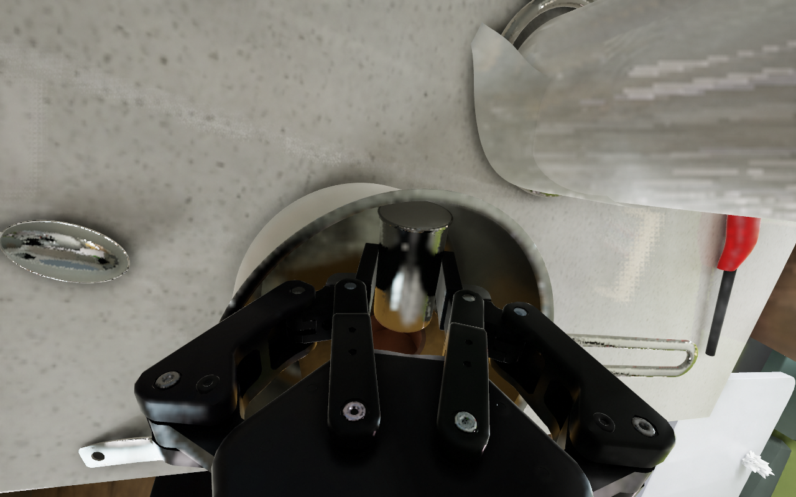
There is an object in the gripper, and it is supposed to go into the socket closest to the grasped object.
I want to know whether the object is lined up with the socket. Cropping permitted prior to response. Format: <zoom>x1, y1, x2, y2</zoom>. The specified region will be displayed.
<zoom>300, 170, 550, 420</zoom>
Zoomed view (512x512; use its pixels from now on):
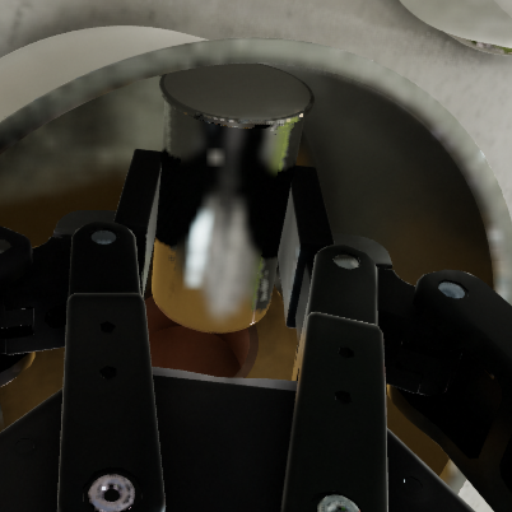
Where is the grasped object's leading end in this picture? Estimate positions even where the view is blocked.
x=211, y=293
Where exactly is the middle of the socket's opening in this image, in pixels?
x=188, y=336
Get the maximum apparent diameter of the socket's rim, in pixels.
124 px
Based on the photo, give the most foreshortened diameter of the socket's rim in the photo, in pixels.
105 px
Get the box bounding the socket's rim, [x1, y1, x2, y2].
[126, 287, 249, 392]
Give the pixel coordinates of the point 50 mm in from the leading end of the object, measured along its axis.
x=232, y=126
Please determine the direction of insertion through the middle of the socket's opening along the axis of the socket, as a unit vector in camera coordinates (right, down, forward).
[-0.07, 0.75, 0.66]
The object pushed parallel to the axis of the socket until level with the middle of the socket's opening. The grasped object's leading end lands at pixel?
x=208, y=312
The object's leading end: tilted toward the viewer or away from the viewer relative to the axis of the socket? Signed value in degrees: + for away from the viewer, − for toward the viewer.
-12
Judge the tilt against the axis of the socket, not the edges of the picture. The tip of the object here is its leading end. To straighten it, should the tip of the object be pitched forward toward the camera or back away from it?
The tip should be pitched back away from the camera.
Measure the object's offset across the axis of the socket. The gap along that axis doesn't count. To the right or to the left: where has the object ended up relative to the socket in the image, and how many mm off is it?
To the right, 4.8 mm
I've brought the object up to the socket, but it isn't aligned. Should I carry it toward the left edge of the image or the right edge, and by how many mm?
The left edge, 4.8 mm
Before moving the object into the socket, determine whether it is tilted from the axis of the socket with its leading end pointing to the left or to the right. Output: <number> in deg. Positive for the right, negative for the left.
0
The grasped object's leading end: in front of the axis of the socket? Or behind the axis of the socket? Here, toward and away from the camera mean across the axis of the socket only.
behind
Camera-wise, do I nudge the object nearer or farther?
nearer
